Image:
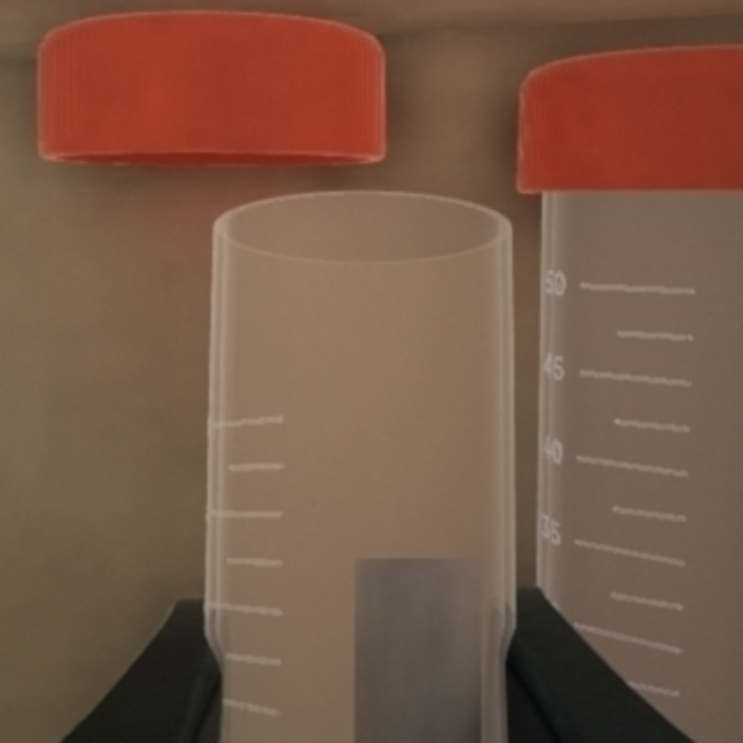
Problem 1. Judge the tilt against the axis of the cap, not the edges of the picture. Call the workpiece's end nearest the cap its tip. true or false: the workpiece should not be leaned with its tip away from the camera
true

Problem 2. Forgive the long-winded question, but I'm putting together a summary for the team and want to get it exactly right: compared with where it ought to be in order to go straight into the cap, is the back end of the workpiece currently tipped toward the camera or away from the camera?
Toward

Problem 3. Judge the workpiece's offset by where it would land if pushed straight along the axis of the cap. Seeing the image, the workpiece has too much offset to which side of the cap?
The right

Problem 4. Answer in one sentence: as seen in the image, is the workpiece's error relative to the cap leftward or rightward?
Its error is rightward.

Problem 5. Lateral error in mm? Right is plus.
15 mm
